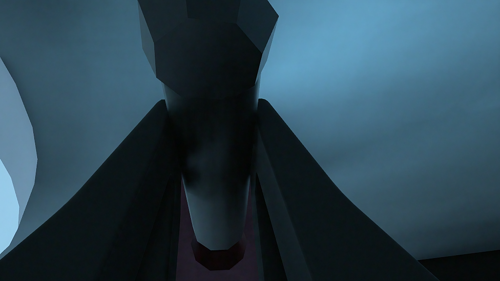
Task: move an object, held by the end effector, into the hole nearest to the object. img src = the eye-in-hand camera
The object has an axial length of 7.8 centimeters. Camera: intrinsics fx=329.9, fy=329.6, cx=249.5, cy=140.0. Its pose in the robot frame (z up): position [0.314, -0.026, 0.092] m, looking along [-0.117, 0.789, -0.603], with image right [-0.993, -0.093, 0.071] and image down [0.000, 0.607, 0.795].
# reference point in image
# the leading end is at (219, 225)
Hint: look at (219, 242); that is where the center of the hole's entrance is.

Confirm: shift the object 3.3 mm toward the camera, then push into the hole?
Not yet. That move goes the wrong way. Move the object 3.3 mm away from the camera. Then push it straight in.

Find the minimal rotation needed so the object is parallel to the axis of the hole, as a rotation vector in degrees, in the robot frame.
[0, 0, -1]

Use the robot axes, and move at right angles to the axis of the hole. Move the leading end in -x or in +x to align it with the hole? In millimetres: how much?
0.1 mm -x

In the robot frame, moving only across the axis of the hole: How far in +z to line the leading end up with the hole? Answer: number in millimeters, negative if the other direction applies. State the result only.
-3.3

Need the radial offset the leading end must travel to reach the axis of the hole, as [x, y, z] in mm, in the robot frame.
[-0.1, 0.0, -3.3]

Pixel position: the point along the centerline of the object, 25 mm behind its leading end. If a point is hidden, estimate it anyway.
(217, 184)

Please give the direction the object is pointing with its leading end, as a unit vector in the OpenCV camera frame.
[-0.06, 0.60, 0.80]

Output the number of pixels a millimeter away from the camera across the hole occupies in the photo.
2.7

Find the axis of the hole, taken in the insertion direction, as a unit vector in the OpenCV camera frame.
[-0.07, 0.61, 0.79]

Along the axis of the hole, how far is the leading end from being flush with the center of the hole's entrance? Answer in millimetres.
23.8 mm

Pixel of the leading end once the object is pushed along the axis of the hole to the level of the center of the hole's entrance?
(219, 251)

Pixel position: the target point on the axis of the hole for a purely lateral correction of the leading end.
(219, 215)

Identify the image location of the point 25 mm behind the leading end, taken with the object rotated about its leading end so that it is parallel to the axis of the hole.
(219, 183)
